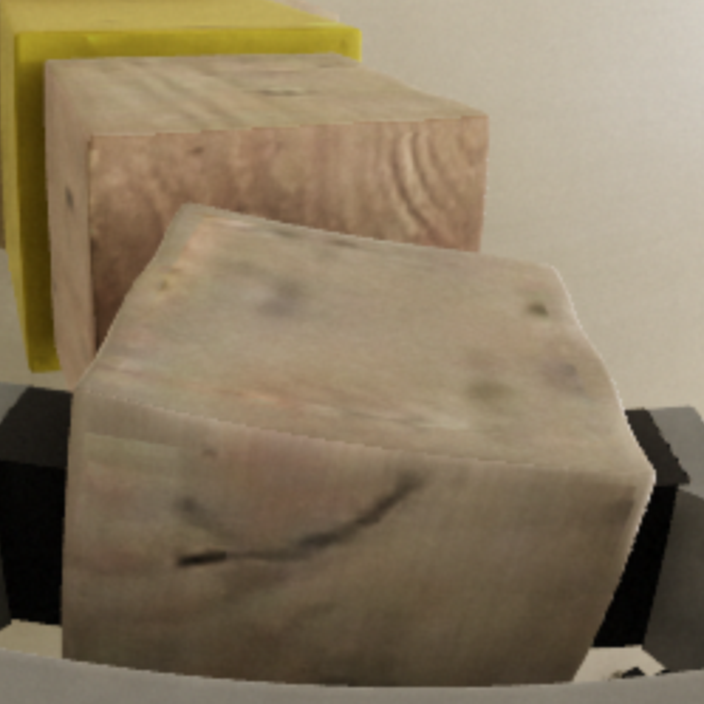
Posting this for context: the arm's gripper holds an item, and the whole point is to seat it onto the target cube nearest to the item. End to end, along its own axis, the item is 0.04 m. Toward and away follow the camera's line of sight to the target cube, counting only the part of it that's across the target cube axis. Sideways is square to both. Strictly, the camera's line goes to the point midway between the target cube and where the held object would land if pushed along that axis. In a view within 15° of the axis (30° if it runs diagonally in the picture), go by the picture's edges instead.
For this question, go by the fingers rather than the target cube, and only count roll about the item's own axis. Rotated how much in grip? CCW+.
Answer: -8°
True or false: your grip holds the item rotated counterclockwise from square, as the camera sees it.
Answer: False
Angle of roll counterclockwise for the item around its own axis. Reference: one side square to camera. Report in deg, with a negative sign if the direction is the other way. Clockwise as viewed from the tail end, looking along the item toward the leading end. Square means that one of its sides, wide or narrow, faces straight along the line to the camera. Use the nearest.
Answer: -7
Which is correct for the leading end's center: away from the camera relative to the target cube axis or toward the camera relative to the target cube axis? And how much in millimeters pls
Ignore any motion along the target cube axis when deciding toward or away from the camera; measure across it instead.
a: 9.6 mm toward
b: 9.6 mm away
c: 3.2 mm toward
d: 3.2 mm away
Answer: d
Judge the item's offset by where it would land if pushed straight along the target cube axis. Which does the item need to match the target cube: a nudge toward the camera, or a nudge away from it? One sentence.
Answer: It needs a nudge toward the camera.
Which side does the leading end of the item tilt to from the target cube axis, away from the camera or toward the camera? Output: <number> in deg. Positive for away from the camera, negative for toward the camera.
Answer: 15
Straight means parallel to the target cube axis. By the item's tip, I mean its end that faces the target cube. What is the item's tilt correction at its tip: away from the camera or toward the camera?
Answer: The tip needs 15° toward the camera.
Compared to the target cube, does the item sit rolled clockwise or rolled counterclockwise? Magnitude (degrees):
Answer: clockwise, 8°
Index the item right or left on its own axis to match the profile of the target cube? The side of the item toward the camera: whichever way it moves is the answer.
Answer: left
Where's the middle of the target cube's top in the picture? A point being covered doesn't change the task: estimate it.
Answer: [299, 324]
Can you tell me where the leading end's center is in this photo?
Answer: [338, 396]
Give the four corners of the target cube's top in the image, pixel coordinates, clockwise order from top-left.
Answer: [84, 132], [494, 111], [462, 457], [105, 522]
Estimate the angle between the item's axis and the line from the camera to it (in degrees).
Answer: 30°
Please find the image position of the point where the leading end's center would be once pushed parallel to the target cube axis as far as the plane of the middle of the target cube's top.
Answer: [301, 352]
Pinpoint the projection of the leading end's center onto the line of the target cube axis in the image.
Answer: [337, 367]
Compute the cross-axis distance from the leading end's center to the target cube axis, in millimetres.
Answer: 3.8 mm
